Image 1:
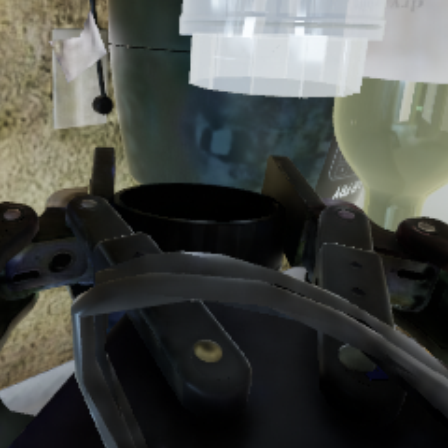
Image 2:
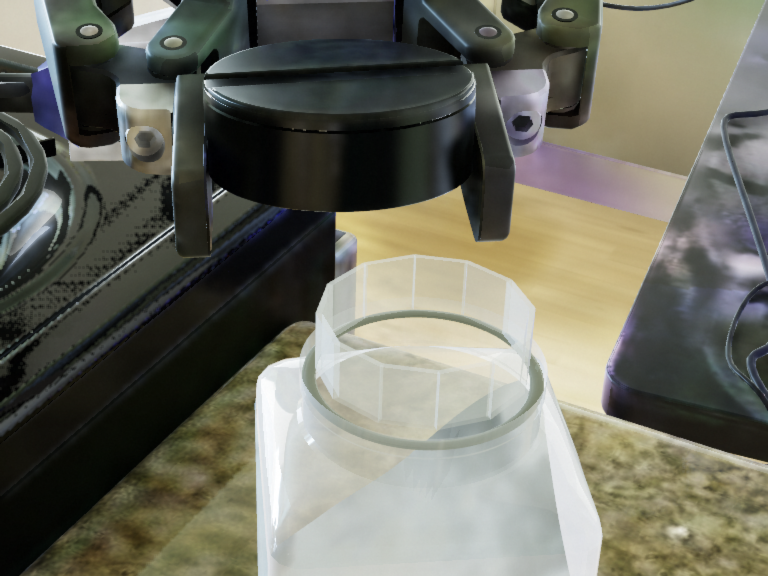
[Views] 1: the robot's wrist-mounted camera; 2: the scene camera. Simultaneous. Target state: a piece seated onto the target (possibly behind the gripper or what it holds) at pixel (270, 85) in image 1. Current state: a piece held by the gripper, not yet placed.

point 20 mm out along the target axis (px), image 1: (264, 149)
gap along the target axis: 3.75 cm
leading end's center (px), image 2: (340, 164)
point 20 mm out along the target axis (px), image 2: (430, 232)
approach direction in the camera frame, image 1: [0.02, -0.97, -0.26]
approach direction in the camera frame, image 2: [-0.03, 0.85, 0.53]
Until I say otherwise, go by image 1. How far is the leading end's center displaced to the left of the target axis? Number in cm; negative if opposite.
+1.95
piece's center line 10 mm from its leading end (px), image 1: (195, 229)
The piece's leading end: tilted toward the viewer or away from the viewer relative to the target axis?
away
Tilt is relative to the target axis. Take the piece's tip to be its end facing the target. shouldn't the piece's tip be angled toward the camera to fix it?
yes
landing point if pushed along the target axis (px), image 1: (204, 83)
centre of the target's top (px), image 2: (426, 310)
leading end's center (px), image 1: (197, 199)
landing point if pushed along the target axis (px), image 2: (337, 316)
